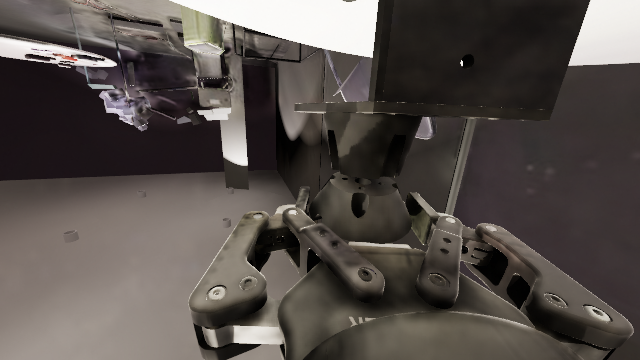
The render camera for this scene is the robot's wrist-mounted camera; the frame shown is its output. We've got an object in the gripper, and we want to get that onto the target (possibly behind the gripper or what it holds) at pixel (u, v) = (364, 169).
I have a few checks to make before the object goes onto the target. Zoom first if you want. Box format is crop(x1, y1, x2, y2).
crop(290, 130, 410, 250)
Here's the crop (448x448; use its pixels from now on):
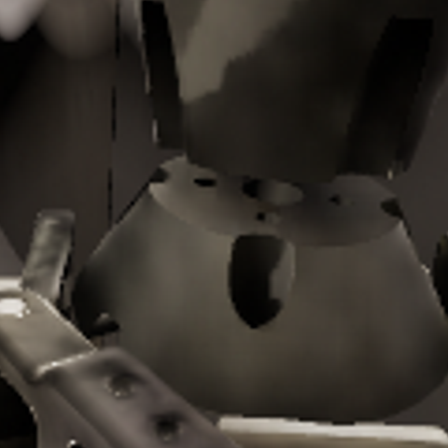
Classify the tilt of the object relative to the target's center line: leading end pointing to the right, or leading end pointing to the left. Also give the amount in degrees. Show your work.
Leading end at [272, 191]
20 mm back along its center line: [259, 283]
If it were straight, that would be at [261, 288]
The difference has a component of 2.9 px to the left
At about 5.16 px/mm, that's 2.9 / 5.16 = 0.6 mm
Its rear end leans asin(0.6 / 20) = 2° that way, so its leading end points to the right
So: 2 degrees right
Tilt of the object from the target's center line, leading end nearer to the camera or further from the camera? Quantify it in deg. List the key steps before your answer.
Leading end at [272, 191]
20 mm back along its center line: [259, 283]
If it were straight, that would be at [261, 288]
The difference has a component of 3.8 px further from the camera
At about 1.99 px/mm, that's 3.8 / 1.99 = 1.9 mm
Its rear end leans asin(1.9 / 20) = 5° that way, so its leading end points nearer to the camera
So: 5 degrees nearer
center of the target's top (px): [279, 148]
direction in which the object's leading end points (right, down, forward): [0.05, -0.92, -0.38]
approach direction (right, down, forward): [0.04, -0.96, -0.29]
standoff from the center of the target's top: 7.7 mm
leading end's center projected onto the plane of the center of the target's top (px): [276, 151]
